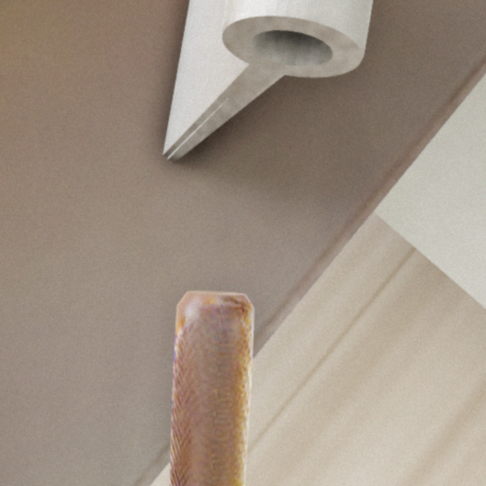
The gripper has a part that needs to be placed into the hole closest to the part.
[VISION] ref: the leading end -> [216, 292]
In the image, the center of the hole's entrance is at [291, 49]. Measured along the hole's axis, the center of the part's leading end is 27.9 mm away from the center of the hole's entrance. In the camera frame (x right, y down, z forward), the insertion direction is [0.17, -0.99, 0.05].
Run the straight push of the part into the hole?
Not yet. Swing the part's back end 7° left and 8° to the near side, pivoting on its leading end. Move the part 3.7 mm right. Then guide it straight in.
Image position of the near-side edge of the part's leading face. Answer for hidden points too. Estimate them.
[215, 295]
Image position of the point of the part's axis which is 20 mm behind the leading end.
[208, 473]
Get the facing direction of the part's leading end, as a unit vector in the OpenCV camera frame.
[0.05, -0.99, -0.10]
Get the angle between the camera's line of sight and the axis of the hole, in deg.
67°
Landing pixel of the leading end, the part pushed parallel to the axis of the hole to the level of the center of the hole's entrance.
[258, 42]
